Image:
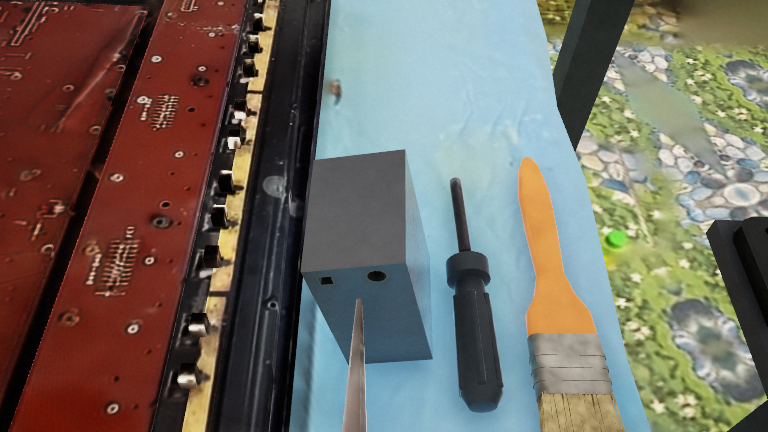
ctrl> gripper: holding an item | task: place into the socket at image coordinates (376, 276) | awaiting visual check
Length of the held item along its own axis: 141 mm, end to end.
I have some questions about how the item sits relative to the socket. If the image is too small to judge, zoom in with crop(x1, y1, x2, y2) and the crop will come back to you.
crop(290, 240, 440, 390)
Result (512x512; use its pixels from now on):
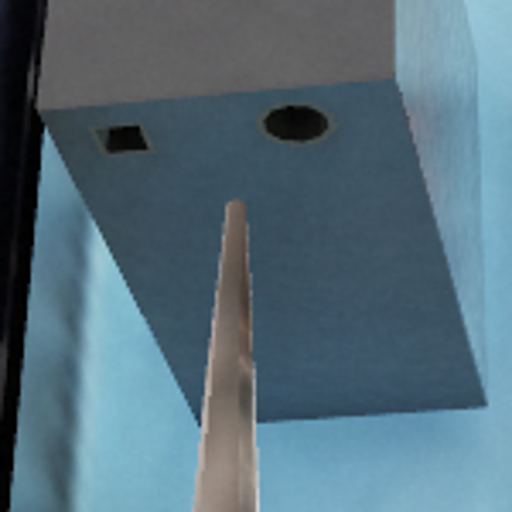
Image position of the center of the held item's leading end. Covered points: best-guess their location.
(236, 206)
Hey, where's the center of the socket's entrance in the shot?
(296, 124)
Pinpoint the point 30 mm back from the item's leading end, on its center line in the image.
(227, 448)
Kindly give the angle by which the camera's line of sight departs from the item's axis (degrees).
47°
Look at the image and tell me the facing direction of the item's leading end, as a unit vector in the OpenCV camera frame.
[0.00, -0.63, 0.77]
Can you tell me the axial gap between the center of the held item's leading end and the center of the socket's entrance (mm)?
12.5 mm
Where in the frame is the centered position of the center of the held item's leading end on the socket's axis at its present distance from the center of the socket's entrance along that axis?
(293, 226)
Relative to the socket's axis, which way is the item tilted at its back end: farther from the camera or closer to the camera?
Closer
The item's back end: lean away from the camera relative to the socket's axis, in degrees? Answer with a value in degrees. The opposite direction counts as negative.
-12
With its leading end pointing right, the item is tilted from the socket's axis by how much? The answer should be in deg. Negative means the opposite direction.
-1
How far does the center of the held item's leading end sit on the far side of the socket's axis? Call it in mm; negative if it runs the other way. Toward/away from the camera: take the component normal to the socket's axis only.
-3.6
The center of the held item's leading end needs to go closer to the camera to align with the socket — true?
No
